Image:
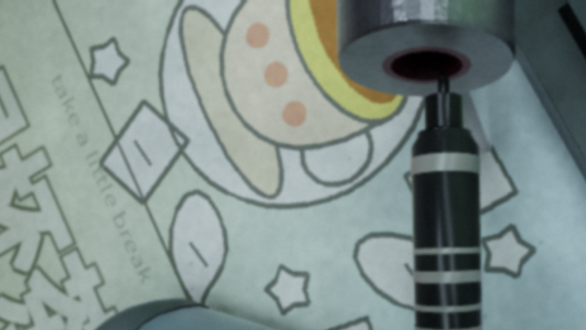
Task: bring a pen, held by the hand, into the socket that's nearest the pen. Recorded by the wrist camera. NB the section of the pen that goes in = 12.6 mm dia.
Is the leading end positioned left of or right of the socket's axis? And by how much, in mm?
3 mm right
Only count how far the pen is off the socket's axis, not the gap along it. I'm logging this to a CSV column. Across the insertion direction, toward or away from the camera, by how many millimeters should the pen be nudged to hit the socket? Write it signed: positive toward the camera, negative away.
-3
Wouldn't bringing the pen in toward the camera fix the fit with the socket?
No
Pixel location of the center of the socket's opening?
(426, 66)
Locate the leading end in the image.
(443, 75)
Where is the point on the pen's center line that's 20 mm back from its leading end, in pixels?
(445, 186)
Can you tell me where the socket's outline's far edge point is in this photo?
(427, 80)
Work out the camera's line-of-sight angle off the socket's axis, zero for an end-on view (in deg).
68
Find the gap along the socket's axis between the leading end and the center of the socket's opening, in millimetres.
3
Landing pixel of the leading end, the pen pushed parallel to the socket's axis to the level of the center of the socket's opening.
(443, 59)
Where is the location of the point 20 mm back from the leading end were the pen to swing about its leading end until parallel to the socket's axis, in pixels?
(445, 186)
